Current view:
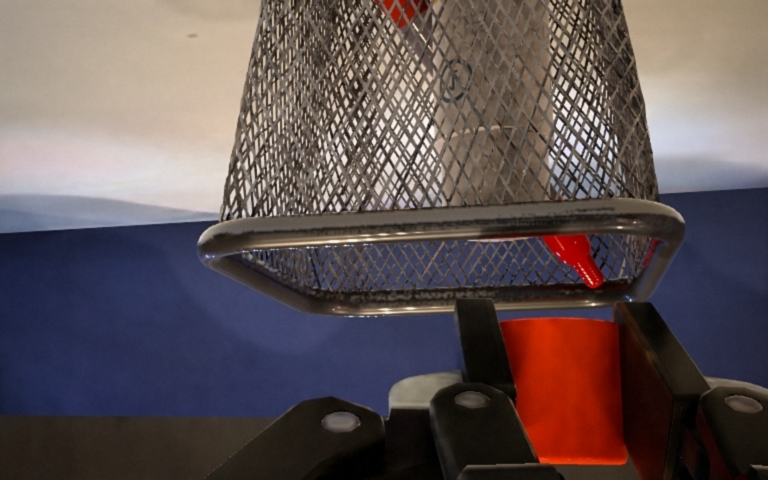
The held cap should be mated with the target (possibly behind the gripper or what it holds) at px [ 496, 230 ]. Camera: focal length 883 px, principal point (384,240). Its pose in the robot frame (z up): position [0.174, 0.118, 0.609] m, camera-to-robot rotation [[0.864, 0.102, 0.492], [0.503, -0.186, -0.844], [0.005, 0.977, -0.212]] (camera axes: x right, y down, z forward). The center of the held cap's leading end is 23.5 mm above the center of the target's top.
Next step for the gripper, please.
Shift the held cap 9.7 mm to the left and 17.1 mm away from the viewer. Then guide it straight on.
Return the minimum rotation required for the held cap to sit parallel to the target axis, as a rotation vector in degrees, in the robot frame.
[1, 2, 0]
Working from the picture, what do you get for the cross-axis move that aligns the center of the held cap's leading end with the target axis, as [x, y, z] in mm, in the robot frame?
[3.3, -19.4, 0.0]
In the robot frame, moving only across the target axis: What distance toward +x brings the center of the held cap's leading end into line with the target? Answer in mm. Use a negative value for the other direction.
3.3
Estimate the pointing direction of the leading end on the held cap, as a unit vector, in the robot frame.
[0.03, -0.02, -1.00]
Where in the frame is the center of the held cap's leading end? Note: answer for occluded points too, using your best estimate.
(548,328)
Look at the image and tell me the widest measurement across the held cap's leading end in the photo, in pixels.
143 px
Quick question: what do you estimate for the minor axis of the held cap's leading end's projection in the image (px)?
20 px
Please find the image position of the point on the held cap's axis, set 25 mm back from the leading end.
(553,462)
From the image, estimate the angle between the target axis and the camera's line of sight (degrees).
77 degrees
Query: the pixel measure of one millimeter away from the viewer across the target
1.0
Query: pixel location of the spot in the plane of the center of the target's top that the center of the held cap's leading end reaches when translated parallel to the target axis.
(543,209)
